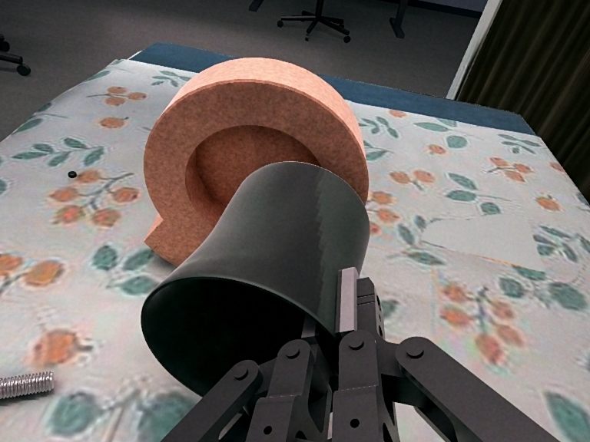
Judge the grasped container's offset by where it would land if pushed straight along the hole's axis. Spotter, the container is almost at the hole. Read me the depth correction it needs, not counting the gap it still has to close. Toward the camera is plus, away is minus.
+8.6 mm

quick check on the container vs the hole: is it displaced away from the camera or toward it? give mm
away from the camera, 8.6 mm

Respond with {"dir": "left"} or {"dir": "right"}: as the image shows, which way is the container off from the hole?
{"dir": "right"}

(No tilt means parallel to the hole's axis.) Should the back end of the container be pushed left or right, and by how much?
Right, 12°
